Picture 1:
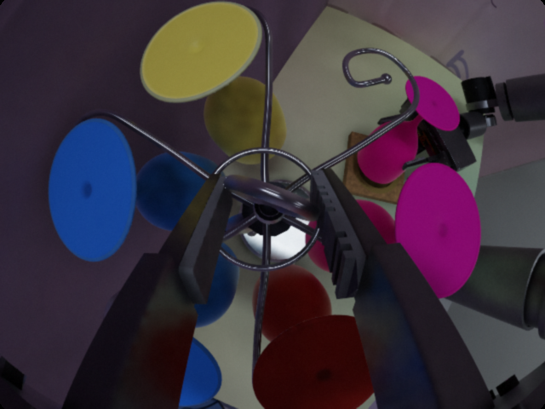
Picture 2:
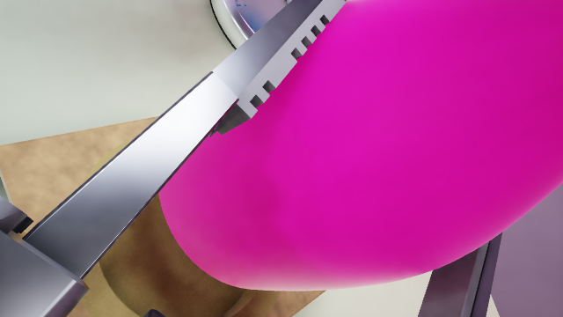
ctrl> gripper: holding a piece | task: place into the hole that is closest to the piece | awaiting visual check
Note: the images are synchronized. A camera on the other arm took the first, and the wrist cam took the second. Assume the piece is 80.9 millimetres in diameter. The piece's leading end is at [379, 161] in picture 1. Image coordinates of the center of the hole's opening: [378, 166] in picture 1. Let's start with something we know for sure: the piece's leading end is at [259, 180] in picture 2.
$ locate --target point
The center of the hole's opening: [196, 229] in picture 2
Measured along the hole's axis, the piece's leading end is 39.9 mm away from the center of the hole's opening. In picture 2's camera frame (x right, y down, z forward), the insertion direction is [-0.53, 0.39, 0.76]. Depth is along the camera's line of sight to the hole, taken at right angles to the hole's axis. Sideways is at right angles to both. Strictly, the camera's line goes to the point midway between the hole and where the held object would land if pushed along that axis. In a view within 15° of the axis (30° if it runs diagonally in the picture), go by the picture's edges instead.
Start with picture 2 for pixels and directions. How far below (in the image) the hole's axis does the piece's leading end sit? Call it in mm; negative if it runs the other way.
-11.7

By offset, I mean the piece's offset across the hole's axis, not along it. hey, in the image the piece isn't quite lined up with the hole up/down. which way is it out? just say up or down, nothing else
up

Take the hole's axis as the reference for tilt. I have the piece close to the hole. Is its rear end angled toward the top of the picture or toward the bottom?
Bottom

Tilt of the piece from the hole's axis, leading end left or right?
left
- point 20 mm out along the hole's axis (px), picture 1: [382, 163]
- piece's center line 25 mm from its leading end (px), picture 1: [385, 154]
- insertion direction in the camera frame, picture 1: [0.03, 0.09, 1.00]
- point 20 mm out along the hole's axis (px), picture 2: [212, 218]
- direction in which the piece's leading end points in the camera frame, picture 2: [-0.59, 0.25, 0.76]
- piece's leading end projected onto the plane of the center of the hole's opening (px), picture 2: [219, 208]
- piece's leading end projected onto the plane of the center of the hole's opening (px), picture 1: [370, 166]
